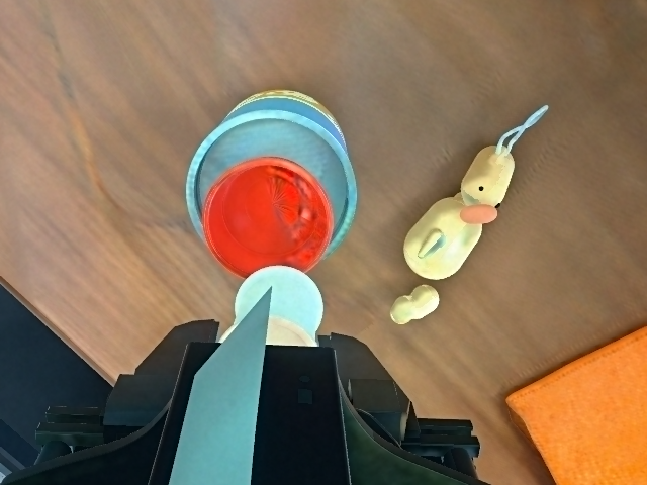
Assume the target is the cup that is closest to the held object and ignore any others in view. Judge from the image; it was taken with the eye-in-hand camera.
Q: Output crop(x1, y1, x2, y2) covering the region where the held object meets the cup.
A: crop(100, 70, 460, 430)
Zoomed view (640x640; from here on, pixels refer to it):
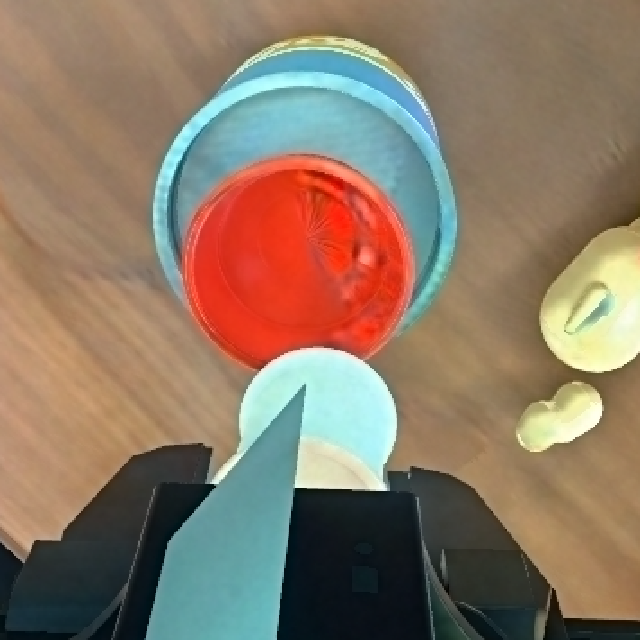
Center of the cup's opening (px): [298, 272]
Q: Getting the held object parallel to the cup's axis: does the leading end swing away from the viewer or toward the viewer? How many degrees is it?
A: 4° toward
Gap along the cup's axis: 27.2 mm
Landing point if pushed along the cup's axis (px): [325, 368]
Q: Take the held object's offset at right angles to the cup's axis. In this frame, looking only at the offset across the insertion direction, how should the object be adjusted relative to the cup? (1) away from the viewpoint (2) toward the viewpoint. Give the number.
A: 2
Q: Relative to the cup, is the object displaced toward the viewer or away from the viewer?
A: Away from the viewer
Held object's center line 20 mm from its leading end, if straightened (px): [312, 468]
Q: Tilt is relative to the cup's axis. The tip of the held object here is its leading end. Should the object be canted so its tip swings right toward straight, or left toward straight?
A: Left
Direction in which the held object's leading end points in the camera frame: [0.00, -0.24, 0.97]
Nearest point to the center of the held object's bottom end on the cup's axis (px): [288, 316]
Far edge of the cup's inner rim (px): [282, 369]
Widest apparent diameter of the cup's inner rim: 212 px
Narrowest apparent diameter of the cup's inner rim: 200 px
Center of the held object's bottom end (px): [318, 421]
